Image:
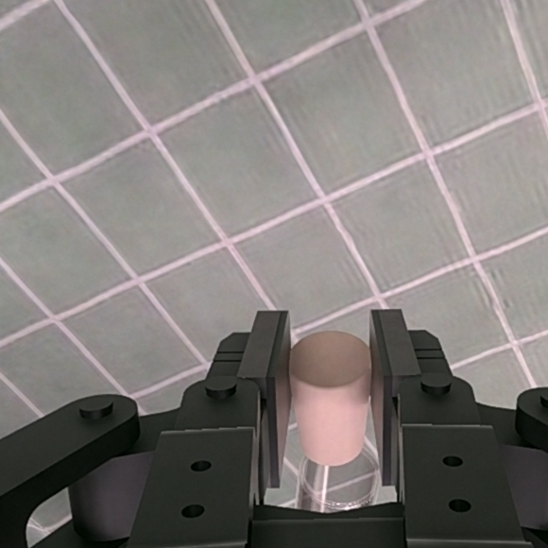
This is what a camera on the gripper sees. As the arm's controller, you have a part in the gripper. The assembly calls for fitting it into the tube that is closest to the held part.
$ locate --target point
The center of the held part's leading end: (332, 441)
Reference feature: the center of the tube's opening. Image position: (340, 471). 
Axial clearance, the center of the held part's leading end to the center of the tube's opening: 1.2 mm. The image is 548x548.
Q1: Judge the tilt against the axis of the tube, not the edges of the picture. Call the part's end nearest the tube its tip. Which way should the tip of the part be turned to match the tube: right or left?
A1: Left
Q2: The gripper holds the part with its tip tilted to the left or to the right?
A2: The tip is tilted to the right.
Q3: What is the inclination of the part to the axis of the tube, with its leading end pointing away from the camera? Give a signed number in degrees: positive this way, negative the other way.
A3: 2
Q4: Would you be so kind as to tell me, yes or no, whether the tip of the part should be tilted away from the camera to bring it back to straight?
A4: No
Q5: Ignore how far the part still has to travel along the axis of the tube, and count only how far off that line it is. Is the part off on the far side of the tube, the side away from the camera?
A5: Yes
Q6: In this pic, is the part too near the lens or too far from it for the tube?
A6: Too far
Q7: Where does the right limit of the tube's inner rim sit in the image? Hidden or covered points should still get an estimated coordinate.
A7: (376, 477)
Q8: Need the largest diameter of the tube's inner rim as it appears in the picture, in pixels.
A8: 73 px
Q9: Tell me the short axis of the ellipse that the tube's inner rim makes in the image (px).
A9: 58 px
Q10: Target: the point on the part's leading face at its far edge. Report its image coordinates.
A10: (336, 417)
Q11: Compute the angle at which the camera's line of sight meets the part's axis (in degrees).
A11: 40°
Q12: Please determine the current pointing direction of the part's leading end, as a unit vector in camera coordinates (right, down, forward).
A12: [-0.01, 0.78, 0.62]
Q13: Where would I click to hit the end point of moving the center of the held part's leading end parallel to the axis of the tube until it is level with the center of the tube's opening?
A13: (331, 444)
